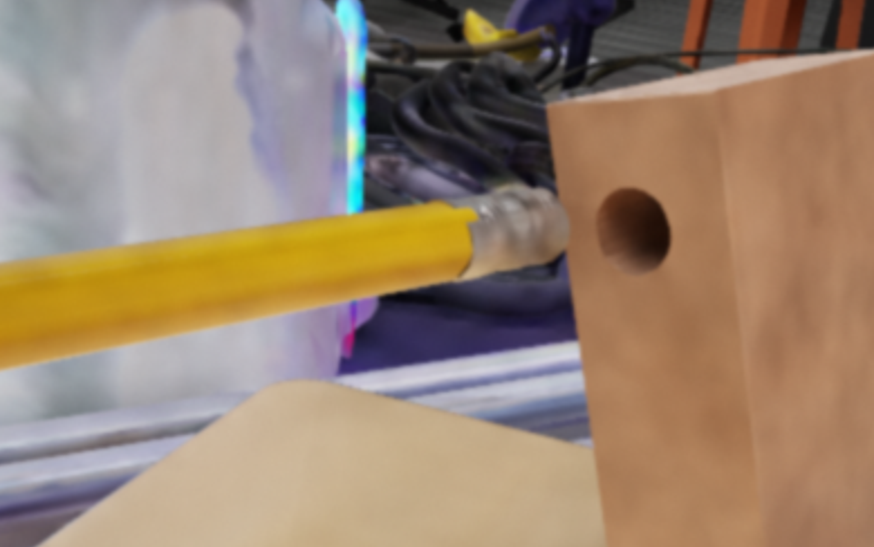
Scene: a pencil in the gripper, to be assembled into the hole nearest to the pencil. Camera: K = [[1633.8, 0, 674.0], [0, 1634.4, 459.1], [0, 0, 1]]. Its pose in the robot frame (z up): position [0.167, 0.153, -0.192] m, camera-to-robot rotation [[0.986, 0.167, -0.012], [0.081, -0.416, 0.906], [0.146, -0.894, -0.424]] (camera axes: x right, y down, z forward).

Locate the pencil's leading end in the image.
(538, 226)
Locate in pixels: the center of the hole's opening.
(632, 231)
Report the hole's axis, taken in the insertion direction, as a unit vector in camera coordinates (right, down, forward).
[0.52, -0.29, 0.80]
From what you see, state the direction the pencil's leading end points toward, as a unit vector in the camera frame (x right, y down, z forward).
[0.54, -0.22, 0.82]
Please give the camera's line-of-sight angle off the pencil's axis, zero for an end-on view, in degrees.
37.7
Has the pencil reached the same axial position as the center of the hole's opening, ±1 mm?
no
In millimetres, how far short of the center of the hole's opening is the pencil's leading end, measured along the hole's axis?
10.0 mm
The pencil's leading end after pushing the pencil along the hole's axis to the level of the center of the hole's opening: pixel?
(593, 209)
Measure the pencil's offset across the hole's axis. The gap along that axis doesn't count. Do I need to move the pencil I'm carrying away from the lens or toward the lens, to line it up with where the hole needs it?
I need to move it toward the lens.
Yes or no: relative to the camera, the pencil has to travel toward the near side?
Yes
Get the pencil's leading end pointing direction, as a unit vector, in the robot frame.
[0.48, 0.87, -0.07]
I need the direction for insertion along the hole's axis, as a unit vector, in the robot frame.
[0.46, 0.89, 0.00]
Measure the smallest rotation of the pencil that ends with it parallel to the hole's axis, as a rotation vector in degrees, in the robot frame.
[4, -2, 2]
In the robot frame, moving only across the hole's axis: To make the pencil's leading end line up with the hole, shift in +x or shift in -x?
+x
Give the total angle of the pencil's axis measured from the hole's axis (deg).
4.5
